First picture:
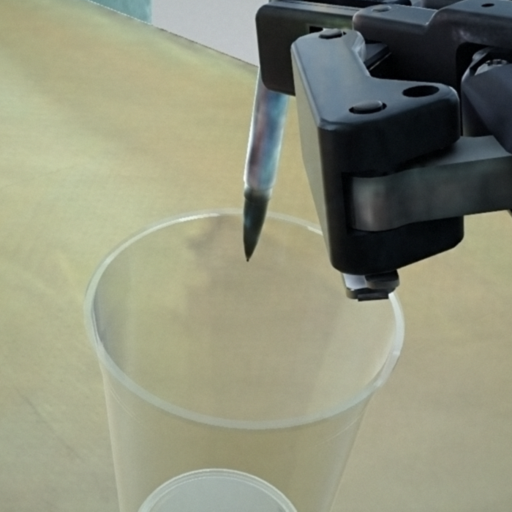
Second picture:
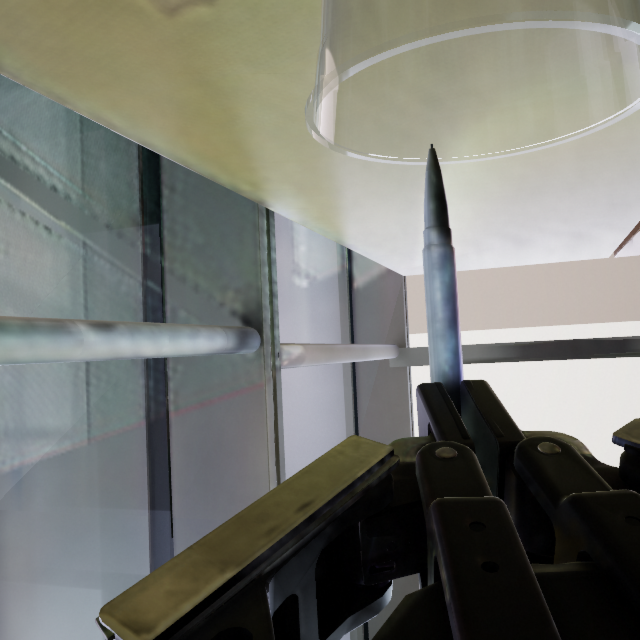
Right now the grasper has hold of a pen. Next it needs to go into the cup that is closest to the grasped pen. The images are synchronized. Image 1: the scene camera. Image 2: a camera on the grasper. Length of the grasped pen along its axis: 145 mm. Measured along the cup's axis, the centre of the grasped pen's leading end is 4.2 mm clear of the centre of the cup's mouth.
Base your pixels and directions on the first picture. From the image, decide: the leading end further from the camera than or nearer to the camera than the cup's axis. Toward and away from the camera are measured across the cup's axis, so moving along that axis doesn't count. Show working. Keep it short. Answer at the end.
The first picture: leading end at [247, 260], cup at [244, 306]
The second picture: leading end at [431, 144], cup at [476, 112]
Let g be the gap along the axis, d the offset away from the first picture's camera, and s the offset to the right in the first picture
s ≈ -0.5 mm
In the first picture it looks 13.5 mm out along the axis: 0.73 g + 0.68 d = 13.5
In the second picture it looks -12.7 mm across the axis (right is positive): -0.85 d - 0.53 s = -12.7
Solving: g = 4.3 mm, d = 15.3 mm
=> further
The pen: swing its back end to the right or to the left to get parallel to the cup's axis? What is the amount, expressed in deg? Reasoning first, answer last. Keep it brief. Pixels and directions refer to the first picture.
Leading end at [247, 260]
50 mm back along its center line: [269, 122]
If it were straight, that would be at [262, 118]
The difference has a component of 7.0 px to the right
At about 3.8 px/mm, that's 7.0 / 3.8 = 1.8 mm
Its back end leans asin(1.8 / 50) = 2° that way, so its leading end points to the left
=> left, 2°
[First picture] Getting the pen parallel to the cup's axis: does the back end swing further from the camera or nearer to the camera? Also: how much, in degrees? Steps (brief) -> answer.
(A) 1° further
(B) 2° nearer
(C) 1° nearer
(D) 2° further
Leading end at [247, 260]
50 mm back along its center line: [269, 122]
If it were straight, that would be at [262, 118]
The difference has a component of 3.0 px nearer to the camera
At about 2.12 px/mm, that's 3.0 / 2.12 = 1.4 mm
Its back end leans asin(1.4 / 50) = 2° that way, so its leading end points further from the camera
=> D
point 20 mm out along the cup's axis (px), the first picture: [250, 253]
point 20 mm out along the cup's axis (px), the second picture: [480, 186]
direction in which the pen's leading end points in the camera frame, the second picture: [-0.04, -0.99, 0.10]
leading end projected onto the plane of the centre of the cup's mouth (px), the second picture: [430, 129]
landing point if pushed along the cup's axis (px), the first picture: [246, 271]
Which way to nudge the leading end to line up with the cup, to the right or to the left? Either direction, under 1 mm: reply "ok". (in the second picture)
right
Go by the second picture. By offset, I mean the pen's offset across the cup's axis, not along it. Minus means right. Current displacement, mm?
12.4 mm
